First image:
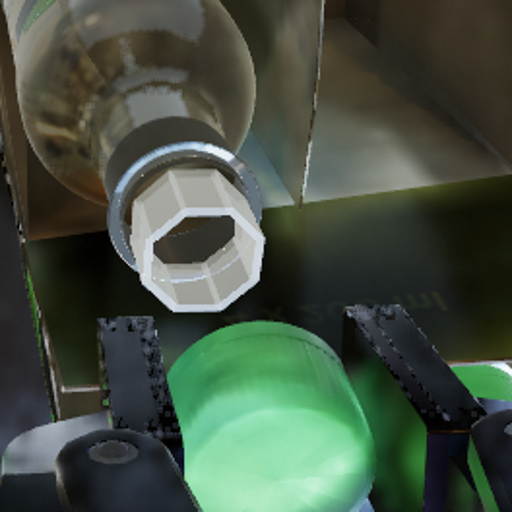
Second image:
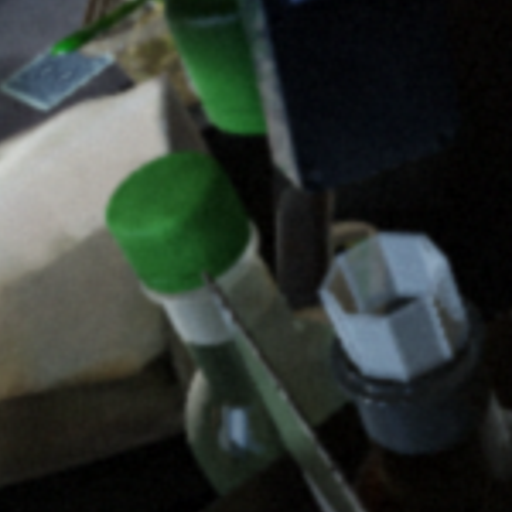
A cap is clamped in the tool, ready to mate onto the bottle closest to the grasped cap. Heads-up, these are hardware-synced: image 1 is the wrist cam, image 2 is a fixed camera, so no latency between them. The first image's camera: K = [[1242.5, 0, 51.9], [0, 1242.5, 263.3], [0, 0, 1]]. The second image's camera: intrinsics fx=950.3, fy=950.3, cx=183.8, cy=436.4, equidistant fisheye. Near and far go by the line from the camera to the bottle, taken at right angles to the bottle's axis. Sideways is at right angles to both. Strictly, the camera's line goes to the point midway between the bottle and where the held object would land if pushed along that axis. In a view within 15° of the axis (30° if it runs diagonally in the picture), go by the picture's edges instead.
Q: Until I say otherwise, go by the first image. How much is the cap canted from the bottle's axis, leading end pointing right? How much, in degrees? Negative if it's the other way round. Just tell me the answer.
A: 3
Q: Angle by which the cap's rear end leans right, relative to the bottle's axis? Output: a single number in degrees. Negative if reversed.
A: -3
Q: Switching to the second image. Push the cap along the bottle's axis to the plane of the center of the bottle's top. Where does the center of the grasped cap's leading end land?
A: (378, 275)
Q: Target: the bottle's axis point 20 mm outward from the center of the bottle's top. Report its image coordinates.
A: (343, 176)
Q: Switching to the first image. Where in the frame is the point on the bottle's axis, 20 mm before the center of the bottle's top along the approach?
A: (230, 330)
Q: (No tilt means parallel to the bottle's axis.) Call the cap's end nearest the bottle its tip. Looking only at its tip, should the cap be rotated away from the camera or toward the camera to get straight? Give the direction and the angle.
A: Toward the camera, 4°
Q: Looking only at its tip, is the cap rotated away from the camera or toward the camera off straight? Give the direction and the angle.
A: Away from the camera, 4°
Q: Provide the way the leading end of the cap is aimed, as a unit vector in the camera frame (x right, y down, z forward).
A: [-0.03, -0.47, 0.88]
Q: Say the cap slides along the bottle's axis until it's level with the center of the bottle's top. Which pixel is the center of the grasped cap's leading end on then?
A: (200, 264)
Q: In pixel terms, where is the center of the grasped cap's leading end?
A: (253, 402)
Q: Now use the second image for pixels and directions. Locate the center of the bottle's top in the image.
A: (382, 276)
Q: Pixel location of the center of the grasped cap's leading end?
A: (299, 81)
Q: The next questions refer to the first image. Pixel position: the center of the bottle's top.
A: (203, 261)
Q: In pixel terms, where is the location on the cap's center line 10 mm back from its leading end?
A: (266, 446)
